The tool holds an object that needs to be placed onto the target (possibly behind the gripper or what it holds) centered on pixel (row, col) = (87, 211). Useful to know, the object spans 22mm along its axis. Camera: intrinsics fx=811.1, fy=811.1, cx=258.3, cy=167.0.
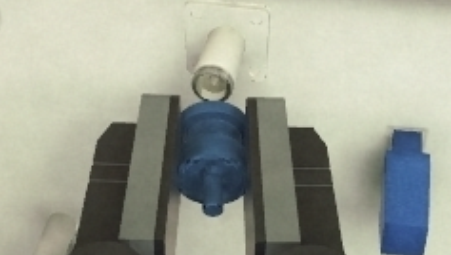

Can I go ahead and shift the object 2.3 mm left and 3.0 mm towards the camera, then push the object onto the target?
Not yet. Swing the object's tail end 10 degrees left, pivoting on its leading end. Then make that move, and slide it straight on.
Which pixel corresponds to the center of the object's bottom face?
[213, 125]
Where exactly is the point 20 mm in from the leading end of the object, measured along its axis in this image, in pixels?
[212, 203]
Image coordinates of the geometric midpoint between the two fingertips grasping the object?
[212, 159]
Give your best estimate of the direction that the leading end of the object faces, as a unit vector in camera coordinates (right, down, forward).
[-0.03, -0.72, 0.70]
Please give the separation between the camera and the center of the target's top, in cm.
16.0 cm
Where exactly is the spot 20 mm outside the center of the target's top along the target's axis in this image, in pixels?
[191, 153]
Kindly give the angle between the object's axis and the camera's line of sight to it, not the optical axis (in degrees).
43 degrees
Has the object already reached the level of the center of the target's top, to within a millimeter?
no
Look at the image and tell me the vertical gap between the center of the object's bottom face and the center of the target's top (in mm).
7.4 mm
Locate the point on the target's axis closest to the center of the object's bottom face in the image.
[204, 110]
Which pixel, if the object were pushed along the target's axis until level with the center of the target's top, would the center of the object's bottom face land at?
[219, 102]
